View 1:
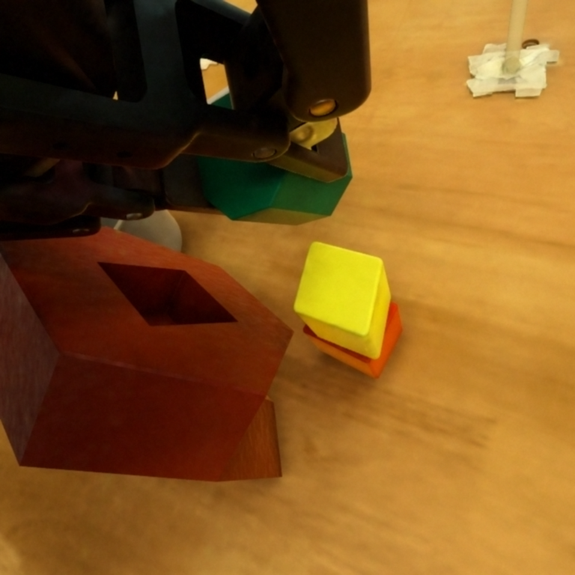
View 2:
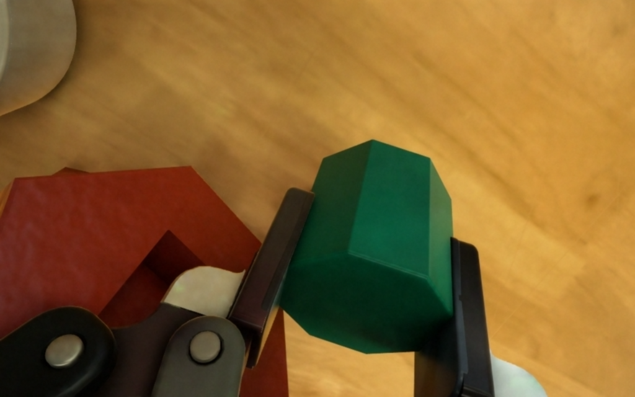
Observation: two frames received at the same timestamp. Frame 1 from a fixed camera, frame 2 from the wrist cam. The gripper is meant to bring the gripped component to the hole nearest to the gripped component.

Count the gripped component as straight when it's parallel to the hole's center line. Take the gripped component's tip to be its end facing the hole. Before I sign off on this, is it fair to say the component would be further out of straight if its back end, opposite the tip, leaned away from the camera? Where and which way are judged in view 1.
No
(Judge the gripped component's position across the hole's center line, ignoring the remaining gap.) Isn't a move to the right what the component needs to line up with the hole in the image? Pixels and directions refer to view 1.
No
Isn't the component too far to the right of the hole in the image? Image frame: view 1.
Yes
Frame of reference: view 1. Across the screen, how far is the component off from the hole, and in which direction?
14.6 mm to the right
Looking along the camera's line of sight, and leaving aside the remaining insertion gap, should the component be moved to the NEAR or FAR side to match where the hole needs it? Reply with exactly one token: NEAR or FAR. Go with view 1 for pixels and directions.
NEAR
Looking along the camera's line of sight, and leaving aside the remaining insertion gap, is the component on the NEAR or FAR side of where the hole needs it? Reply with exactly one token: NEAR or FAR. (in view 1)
FAR
